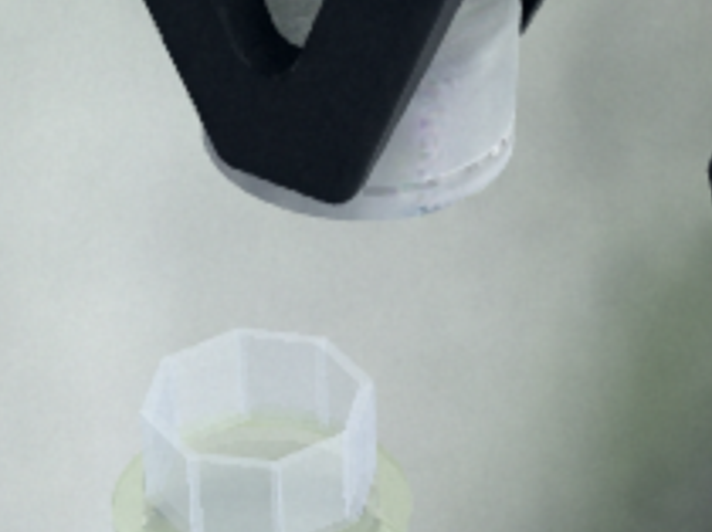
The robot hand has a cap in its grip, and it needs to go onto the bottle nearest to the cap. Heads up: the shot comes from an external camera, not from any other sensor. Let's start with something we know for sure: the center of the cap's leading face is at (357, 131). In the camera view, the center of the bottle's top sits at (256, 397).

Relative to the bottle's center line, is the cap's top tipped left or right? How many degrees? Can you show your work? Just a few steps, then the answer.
Bottom at (357, 131)
10 mm back along its center line: (361, 45)
If it were straight, that would be at (354, 45)
The difference has a component of 6.5 px right
At about 10.29 px/mm, that's 6.5 / 10.29 = 0.6 mm
Its top leans asin(0.6 / 10) = 3° that way, so its bottom points left
Answer: Right, 3 degrees
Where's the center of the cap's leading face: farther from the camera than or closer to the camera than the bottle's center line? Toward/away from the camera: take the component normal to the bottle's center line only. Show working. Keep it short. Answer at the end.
Bottom at (357, 131), bottle at (256, 397)
Gap along the axis ≈ 33.7 mm
Pushed straight on, it lands at (366, 399)
Its miss has a component of 6.9 px closer to the camera
Scale that way ≈ 5.88 px/mm
Offset = 6.9 / 5.88 = 1.2 mm
Answer: Closer
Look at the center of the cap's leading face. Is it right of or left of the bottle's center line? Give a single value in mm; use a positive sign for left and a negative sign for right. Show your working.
Bottom at (357, 131), bottle at (256, 397)
Gap along the axis ≈ 33.7 mm
Pushed straight on, it lands at (366, 399)
Its miss has a component of 109.6 px right
Scale that way ≈ 9.6 px/mm
Offset = 109.6 / 9.6 = 11.4 mm
Answer: -11.4
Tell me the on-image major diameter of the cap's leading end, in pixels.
312 px
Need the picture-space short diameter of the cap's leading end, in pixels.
175 px
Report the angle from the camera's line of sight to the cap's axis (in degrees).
56 degrees
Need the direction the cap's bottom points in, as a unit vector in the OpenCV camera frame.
[-0.02, 0.77, 0.64]
